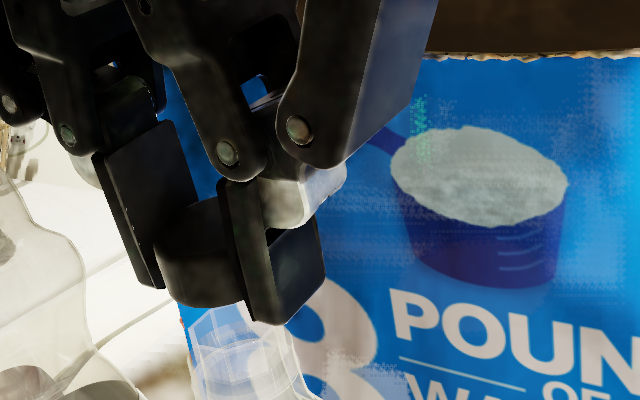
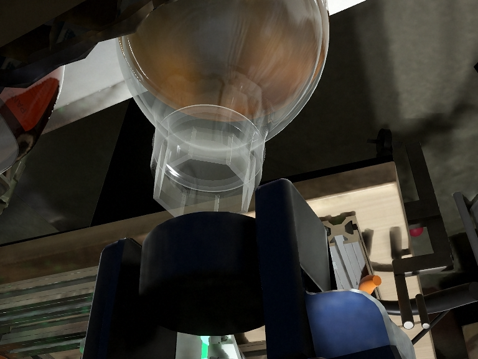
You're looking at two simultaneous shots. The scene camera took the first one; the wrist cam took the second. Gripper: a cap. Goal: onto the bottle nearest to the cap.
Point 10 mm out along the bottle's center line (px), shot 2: (198, 225)
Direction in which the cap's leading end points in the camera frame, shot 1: [0.21, 0.85, 0.48]
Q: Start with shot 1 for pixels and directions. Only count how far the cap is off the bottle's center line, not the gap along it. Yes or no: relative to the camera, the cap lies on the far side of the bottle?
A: No
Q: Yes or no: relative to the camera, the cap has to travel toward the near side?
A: No
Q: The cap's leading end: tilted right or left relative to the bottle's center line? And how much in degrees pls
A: Right, 5 degrees
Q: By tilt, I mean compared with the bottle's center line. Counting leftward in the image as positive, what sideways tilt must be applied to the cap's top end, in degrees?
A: -5°
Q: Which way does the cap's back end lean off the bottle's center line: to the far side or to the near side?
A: Near side
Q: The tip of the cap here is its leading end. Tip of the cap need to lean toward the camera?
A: Yes
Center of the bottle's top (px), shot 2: (202, 192)
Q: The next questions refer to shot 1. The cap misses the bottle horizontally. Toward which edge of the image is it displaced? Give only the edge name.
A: right
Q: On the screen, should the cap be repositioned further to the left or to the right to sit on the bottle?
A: It should be repositioned further to the left.
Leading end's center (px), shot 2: (213, 251)
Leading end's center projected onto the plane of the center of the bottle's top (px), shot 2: (218, 191)
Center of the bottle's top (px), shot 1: (234, 324)
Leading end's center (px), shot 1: (228, 269)
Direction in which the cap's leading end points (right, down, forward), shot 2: [-0.03, -0.78, 0.62]
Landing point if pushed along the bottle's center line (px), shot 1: (241, 329)
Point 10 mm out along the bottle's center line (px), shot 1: (226, 290)
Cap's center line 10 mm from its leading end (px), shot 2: (213, 294)
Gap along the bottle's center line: 17.4 mm
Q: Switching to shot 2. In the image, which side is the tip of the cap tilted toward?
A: Left
